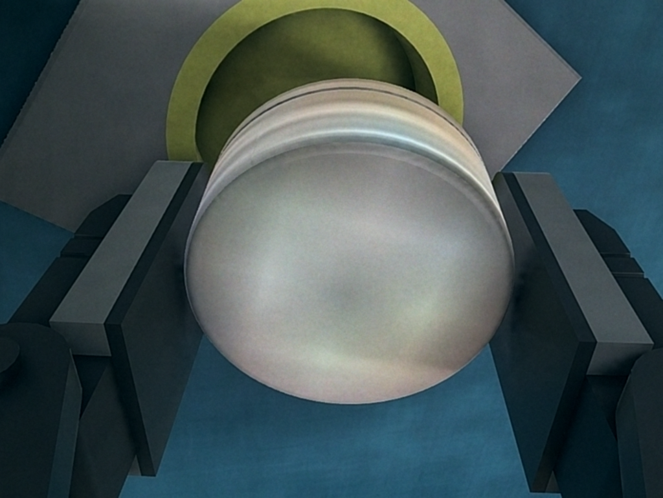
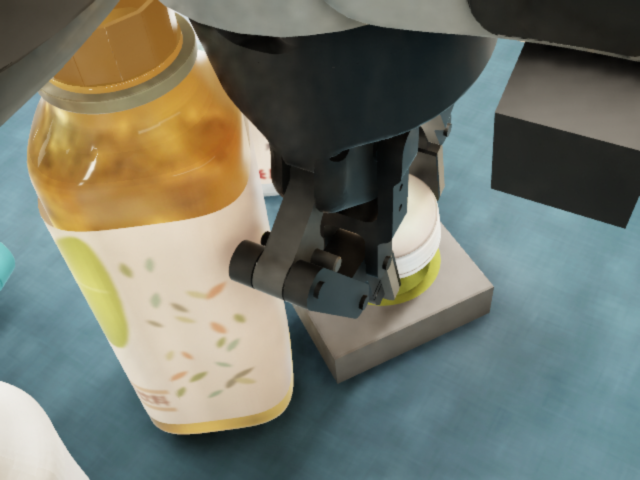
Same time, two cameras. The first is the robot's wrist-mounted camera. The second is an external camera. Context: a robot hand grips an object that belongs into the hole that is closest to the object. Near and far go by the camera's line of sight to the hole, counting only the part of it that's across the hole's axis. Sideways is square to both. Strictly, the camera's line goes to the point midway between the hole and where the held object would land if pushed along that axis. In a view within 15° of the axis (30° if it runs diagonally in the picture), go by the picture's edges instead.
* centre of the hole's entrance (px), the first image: (322, 139)
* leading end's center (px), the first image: (348, 215)
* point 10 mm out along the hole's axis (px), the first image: (337, 164)
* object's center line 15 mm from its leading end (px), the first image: (348, 275)
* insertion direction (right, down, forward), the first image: [-0.24, -0.53, 0.82]
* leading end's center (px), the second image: (390, 234)
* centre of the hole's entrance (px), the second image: (381, 258)
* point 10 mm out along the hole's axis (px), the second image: (381, 243)
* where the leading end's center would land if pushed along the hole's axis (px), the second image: (391, 261)
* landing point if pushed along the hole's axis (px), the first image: (320, 164)
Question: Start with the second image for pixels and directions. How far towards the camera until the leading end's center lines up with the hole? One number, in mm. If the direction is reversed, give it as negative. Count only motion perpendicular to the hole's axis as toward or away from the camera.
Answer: -2.1
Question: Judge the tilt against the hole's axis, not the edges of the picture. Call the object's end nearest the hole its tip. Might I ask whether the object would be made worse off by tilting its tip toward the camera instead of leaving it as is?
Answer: No
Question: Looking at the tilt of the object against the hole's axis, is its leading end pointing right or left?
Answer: right
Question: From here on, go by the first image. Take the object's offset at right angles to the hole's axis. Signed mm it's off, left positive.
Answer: 2.3 mm
